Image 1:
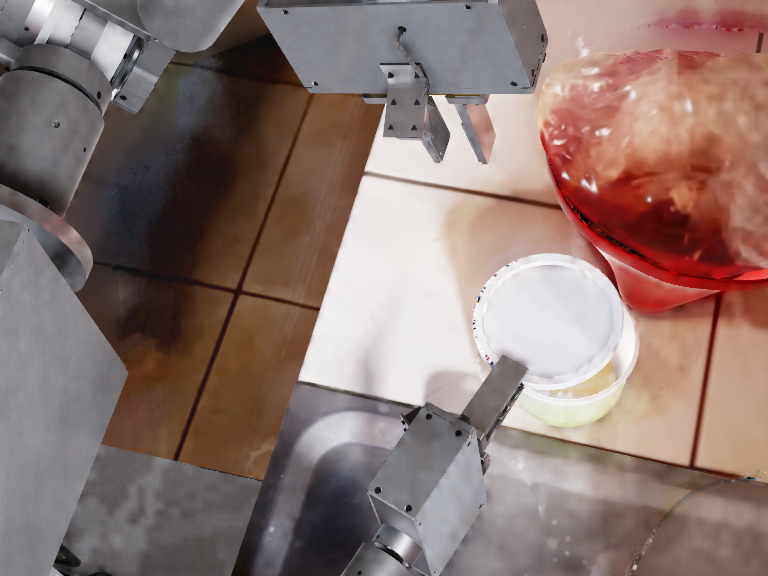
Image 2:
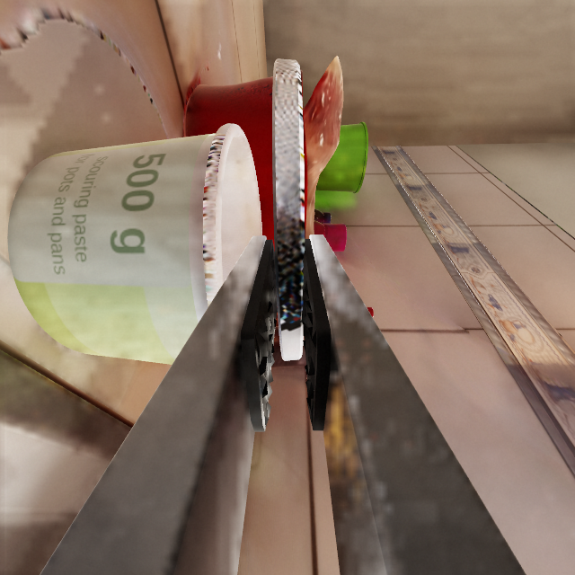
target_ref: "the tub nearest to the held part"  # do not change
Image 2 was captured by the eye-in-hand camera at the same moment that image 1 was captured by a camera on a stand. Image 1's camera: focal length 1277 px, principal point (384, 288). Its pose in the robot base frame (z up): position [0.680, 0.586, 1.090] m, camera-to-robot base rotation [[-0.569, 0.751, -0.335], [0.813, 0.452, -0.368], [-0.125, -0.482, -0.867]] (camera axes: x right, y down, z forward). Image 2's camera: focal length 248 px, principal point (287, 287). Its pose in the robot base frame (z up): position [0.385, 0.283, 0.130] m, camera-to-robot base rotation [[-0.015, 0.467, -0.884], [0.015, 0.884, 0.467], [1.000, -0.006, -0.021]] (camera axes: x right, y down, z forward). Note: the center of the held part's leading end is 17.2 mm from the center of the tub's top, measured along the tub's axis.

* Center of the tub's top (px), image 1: (566, 338)
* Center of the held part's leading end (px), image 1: (547, 321)
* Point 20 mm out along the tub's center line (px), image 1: (566, 327)
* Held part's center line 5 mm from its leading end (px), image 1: (547, 319)
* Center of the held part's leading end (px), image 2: (282, 229)
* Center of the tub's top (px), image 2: (251, 259)
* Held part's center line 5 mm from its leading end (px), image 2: (292, 229)
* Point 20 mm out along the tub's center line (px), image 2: (288, 259)
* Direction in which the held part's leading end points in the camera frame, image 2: [-1.00, 0.02, 0.02]
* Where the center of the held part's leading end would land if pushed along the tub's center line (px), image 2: (248, 229)
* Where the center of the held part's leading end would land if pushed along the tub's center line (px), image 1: (548, 331)
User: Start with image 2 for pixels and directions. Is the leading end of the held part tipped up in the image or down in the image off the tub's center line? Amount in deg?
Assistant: Down, 0.5°
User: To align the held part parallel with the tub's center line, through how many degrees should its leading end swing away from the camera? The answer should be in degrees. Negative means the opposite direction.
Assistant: +0.2
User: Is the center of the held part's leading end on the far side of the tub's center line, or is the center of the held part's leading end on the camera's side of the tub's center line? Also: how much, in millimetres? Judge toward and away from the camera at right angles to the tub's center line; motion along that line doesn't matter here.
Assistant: Camera's side, 7 mm
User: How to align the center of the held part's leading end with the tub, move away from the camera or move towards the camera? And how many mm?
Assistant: Away, 7 mm
